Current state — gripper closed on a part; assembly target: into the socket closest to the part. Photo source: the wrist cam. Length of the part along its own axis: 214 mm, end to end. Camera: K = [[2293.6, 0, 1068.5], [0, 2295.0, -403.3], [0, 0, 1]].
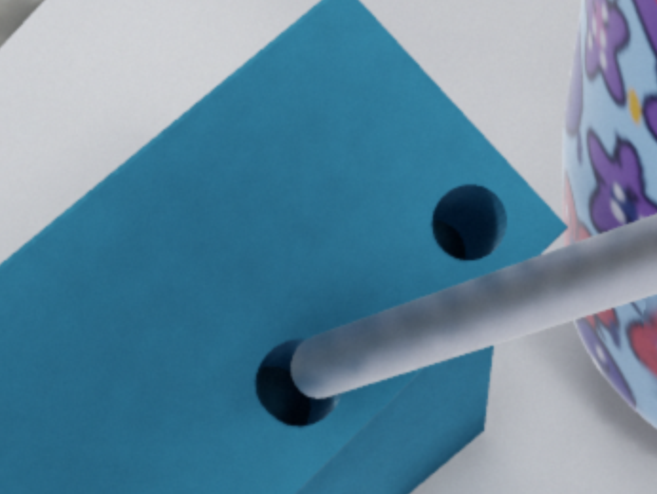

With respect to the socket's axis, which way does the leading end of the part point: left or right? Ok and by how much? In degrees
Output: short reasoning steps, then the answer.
Leading end at (319, 367)
50 mm back along its center line: (566, 262)
If it were straight, that would be at (428, 279)
The difference has a component of 138.7 px right
At about 12.15 px/mm, that's 138.7 / 12.15 = 11.4 mm
Its rear end leans asin(11.4 / 50) = 13° that way, so its leading end points left
Final answer: Left, 13°
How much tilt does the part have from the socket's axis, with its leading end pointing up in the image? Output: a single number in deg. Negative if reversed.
-3
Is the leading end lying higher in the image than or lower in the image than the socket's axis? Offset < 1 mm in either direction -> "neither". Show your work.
Leading end at (319, 367), socket at (299, 382)
Gap along the axis ≈ 24.9 mm
Pushed straight in, it lands at (278, 399)
Its miss has a component of 18.8 px down in the image
Scale that way ≈ 9.88 px/mm
Offset = 18.8 / 9.88 = 1.9 mm
Final answer: Lower
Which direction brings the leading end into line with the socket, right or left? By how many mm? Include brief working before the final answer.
Leading end at (319, 367), socket at (299, 382)
Gap along the axis ≈ 24.9 mm
Pushed straight in, it lands at (278, 399)
Its miss has a component of 18.9 px left
Scale that way ≈ 9.63 px/mm
Offset = 18.9 / 9.63 = 2.0 mm
Final answer: Right, 2.0 mm
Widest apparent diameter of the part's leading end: 63 px
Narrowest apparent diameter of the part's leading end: 58 px
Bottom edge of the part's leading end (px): (315, 399)
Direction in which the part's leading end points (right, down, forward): [-0.63, 0.40, 0.67]
